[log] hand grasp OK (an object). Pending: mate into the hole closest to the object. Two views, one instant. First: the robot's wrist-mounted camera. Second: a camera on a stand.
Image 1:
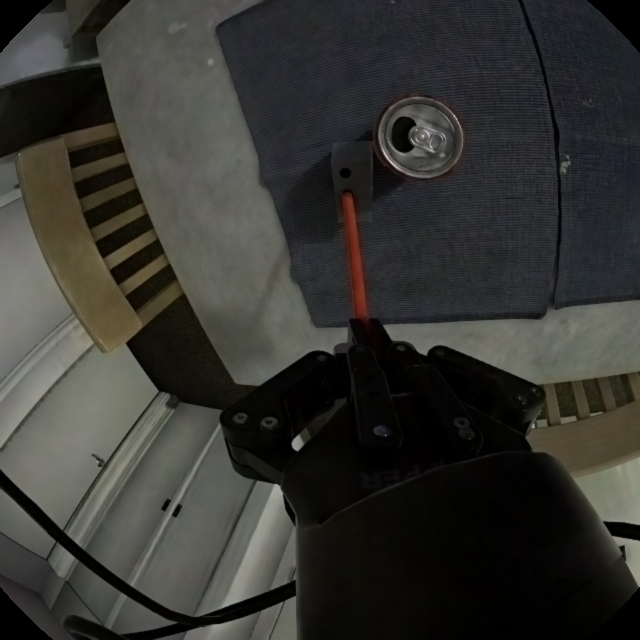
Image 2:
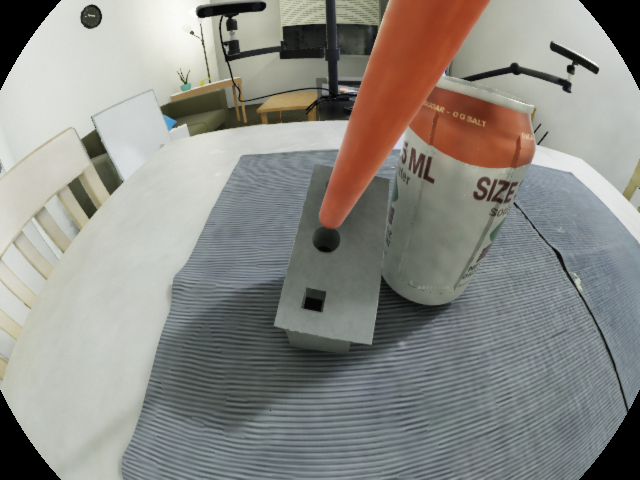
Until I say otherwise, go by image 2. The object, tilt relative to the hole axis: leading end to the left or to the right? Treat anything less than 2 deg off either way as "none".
Left
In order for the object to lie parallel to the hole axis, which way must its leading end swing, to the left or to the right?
Right
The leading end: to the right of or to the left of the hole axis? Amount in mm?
0 mm
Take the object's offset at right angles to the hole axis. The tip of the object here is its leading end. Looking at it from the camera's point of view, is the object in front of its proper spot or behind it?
behind
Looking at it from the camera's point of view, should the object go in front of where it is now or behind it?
front
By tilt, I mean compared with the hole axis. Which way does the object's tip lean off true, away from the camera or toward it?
Away
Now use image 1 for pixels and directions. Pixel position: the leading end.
(346, 194)
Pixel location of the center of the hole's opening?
(347, 194)
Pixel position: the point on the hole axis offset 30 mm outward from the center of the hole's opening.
(346, 214)
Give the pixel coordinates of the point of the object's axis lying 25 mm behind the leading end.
(349, 216)
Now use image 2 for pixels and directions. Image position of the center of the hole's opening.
(326, 239)
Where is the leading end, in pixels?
(330, 217)
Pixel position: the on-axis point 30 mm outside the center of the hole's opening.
(335, 190)
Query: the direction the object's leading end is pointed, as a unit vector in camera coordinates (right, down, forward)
[-0.10, 0.21, 0.97]
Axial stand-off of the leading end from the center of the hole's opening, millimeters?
8 mm
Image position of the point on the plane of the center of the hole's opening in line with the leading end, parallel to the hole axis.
(328, 227)
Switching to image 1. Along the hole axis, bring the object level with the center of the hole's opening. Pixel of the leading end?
(347, 189)
